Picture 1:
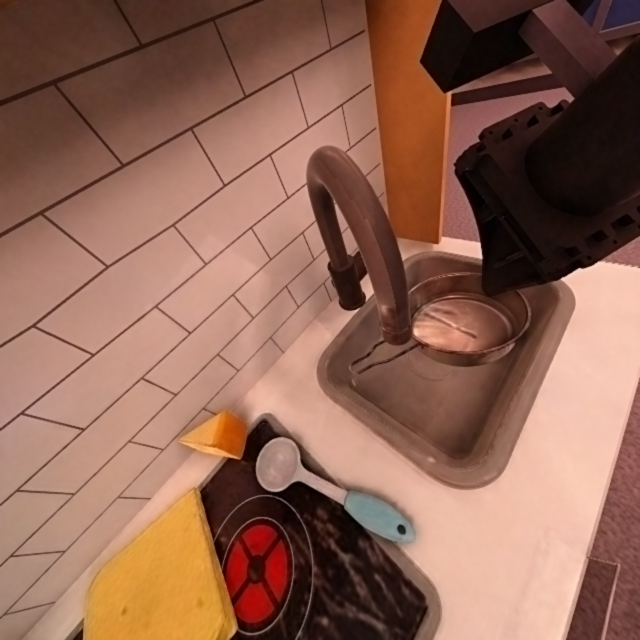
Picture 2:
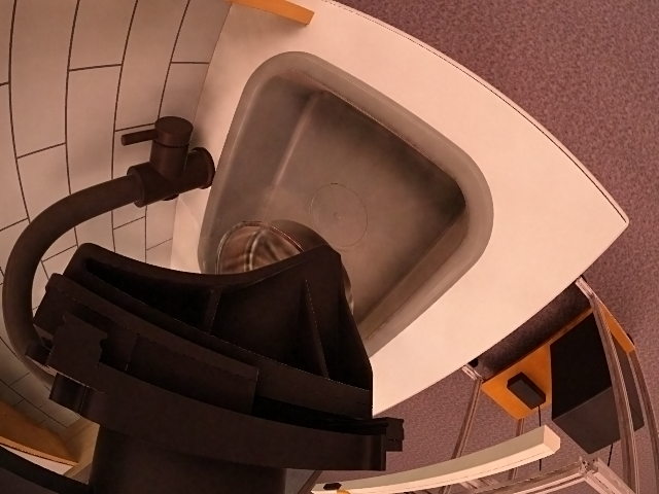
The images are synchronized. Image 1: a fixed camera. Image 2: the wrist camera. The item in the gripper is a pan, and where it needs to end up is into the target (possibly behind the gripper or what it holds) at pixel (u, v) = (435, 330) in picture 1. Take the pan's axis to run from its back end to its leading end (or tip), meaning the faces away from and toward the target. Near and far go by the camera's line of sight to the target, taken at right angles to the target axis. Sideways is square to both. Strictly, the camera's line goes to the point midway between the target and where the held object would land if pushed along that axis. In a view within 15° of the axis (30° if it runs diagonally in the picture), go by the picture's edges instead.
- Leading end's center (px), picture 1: x=456, y=328
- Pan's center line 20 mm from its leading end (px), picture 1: x=457, y=314
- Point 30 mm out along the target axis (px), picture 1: x=436, y=312
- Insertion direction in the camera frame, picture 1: [0.31, 0.61, 0.73]
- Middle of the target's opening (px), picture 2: x=289, y=254
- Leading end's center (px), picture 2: x=296, y=285
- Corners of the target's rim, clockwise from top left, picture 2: x=264, y=50, x=499, y=211, x=313, y=387, x=198, y=273
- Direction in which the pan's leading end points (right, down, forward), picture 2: [0.55, -0.28, 0.78]
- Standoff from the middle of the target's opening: 16.5 mm
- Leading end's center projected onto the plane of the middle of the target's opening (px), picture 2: x=310, y=274
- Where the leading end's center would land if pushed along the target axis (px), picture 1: x=455, y=338
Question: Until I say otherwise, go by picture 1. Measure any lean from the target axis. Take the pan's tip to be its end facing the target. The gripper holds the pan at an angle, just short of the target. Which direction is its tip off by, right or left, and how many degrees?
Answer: Right, 3.4 degrees
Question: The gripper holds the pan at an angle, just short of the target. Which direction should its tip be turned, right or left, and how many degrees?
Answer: Left, 3.4 degrees
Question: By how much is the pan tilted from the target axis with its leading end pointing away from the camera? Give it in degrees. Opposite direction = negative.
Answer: -4.3
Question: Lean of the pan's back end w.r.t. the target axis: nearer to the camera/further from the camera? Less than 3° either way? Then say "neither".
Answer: Further
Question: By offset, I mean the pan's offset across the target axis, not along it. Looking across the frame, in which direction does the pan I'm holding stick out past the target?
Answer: To the right.
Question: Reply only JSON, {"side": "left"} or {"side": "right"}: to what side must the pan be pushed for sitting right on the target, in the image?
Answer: {"side": "left"}
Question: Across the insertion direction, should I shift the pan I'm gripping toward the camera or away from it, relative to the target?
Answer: I should shift it away from the camera.
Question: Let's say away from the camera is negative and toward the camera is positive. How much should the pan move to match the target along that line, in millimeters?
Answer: -7.3 mm
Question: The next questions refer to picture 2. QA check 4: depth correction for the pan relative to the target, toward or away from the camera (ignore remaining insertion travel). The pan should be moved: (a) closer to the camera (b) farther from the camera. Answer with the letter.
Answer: b
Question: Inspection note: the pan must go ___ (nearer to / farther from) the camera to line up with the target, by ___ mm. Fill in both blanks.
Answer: Farther from, 5.9 mm
